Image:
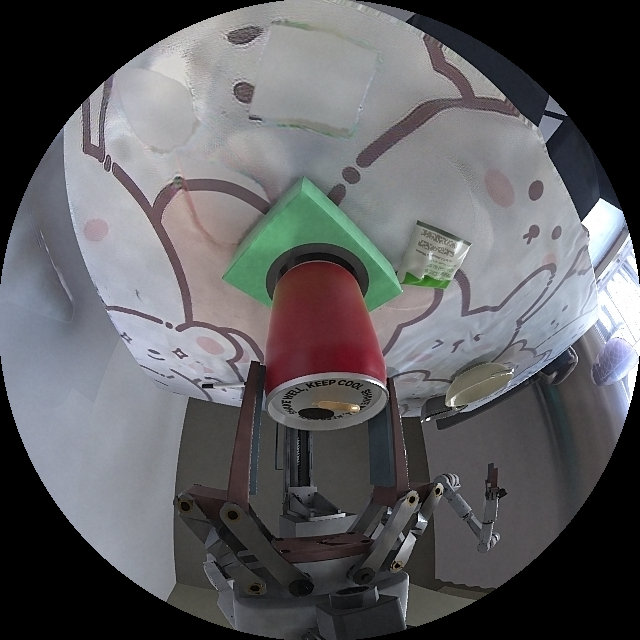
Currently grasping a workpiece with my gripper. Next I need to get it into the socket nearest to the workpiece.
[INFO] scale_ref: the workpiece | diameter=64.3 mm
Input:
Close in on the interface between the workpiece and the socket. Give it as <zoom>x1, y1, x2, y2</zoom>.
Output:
<zoom>170, 230, 500, 560</zoom>
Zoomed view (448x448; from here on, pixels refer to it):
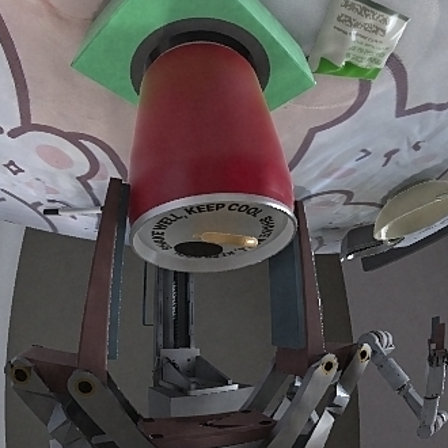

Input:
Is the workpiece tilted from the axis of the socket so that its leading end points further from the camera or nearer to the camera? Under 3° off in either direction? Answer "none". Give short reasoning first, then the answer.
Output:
If it were straight, the workpiece would be seen about 45° from end-on
It's seen about 37° from end-on
Its tail end leans 45 - 37 = 8° nearer to the camera, so its leading end points further from the camera
Final answer: further

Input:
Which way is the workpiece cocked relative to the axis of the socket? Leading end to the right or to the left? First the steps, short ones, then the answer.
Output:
Leading end at (199, 91)
50 mm back along its center line: (206, 161)
If it were straight, that would be at (201, 171)
The difference has a component of 5.0 px to the right
At about 2.29 px/mm, that's 5.0 / 2.29 = 2.2 mm
Its tail end leans asin(2.2 / 50) = 3° that way, so its leading end points to the left
Final answer: left
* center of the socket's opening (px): (200, 78)
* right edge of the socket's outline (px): (256, 77)
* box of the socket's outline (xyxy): [143, 30, 256, 115]
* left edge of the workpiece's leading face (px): (143, 95)
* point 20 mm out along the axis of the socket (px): (200, 103)
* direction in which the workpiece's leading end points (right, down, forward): [-0.07, -0.67, 0.74]
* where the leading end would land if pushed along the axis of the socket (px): (199, 77)
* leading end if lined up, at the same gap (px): (200, 92)
